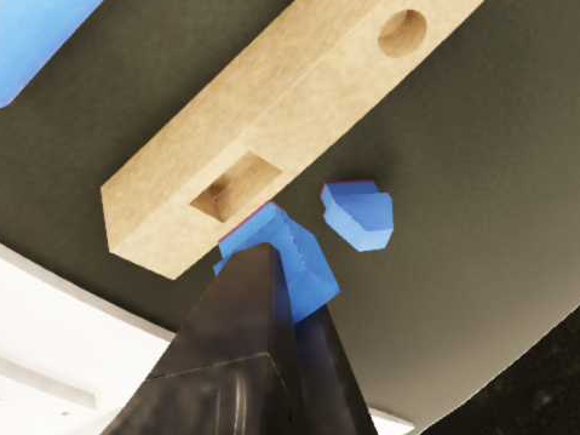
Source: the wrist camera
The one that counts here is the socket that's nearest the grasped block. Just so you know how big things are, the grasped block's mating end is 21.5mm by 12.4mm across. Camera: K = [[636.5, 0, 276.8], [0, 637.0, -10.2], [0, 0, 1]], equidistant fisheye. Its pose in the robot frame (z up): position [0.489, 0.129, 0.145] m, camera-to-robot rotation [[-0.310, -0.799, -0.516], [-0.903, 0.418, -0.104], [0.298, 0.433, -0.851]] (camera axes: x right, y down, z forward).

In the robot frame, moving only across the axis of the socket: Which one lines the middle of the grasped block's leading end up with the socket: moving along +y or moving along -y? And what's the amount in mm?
+y, 1 mm

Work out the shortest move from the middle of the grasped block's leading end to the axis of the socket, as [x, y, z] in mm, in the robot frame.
[-2.0, 0.9, 0.0]

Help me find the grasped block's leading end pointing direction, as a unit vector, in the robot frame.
[-0.08, 0.01, -1.00]

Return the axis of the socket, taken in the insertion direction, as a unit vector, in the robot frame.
[0.00, 0.00, -1.00]

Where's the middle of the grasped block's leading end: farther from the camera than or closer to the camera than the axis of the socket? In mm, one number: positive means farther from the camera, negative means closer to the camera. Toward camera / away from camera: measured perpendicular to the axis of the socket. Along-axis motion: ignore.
-2

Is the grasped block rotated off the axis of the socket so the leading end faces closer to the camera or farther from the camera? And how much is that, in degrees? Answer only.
farther, 5°

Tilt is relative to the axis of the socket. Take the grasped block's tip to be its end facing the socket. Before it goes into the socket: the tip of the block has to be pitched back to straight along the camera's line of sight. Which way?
Toward the lens

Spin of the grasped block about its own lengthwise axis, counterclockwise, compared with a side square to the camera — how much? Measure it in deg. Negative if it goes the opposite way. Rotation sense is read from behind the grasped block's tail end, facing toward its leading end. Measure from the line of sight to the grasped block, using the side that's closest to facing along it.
26

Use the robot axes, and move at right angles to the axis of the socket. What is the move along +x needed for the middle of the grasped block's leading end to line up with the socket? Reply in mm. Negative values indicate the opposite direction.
-2
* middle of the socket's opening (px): (235, 188)
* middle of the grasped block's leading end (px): (253, 228)
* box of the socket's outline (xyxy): [187, 149, 283, 223]
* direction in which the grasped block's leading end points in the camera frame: [-0.28, -0.36, 0.89]
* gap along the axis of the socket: 17 mm
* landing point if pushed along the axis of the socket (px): (236, 182)
